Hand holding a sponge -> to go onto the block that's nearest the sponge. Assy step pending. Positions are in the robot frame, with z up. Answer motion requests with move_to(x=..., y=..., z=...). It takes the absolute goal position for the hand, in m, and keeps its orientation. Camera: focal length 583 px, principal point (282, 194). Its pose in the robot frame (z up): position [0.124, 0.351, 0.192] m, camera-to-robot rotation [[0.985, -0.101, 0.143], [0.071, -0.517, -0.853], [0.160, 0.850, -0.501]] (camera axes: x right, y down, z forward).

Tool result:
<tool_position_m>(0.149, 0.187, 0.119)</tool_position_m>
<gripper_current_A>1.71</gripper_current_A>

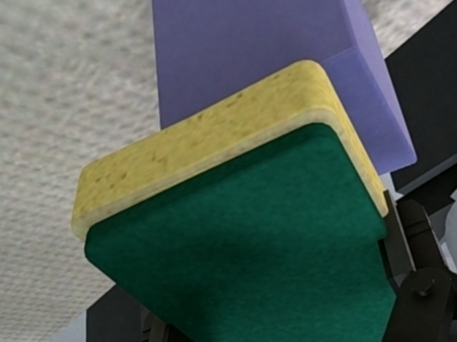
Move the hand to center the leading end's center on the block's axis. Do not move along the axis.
move_to(x=0.162, y=0.184, z=0.119)
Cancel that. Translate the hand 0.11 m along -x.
move_to(x=0.039, y=0.187, z=0.119)
